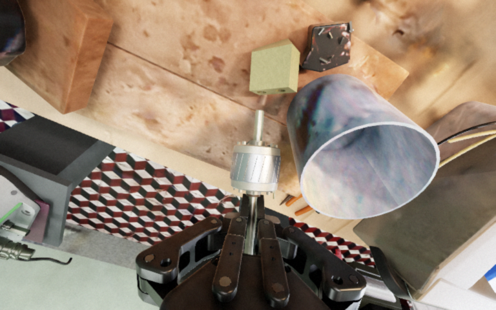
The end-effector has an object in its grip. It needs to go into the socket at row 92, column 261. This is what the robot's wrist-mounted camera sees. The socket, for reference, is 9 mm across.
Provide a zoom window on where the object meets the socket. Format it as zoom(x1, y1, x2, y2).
zoom(200, 60, 300, 160)
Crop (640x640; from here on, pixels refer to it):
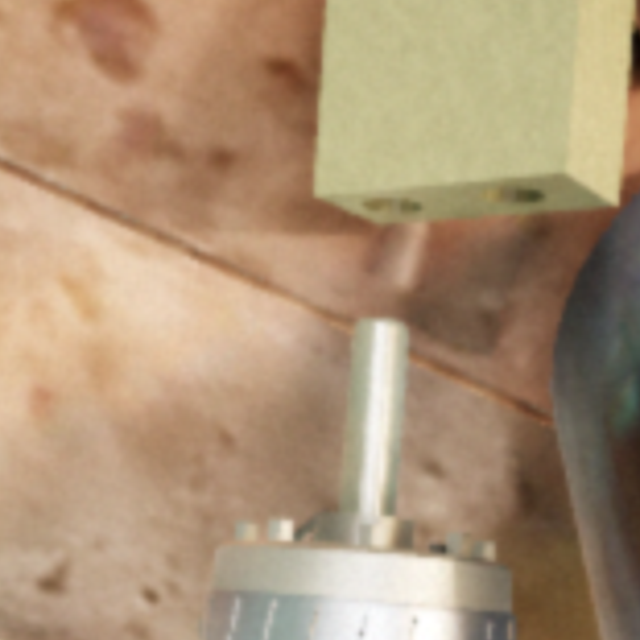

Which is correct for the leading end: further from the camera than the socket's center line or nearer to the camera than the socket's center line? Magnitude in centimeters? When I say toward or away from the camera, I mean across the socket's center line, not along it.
Can't tell exactly from this view: probably between 1.40 cm nearer and 0.30 cm nearer. A closer look or another angle would help.

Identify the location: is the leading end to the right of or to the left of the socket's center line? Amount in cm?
0.03 cm left

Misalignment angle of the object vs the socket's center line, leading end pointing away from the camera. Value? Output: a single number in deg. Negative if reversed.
4

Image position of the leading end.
[382, 323]

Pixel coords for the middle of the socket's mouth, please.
[392, 205]

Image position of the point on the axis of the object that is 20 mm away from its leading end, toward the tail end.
[370, 462]

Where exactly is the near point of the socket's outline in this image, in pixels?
[392, 198]

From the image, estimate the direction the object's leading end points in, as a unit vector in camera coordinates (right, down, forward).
[0.08, -1.00, 0.01]

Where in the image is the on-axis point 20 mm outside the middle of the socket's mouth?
[382, 342]

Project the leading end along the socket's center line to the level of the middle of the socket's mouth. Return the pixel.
[391, 194]

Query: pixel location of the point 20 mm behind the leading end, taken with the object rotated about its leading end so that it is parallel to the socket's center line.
[372, 463]
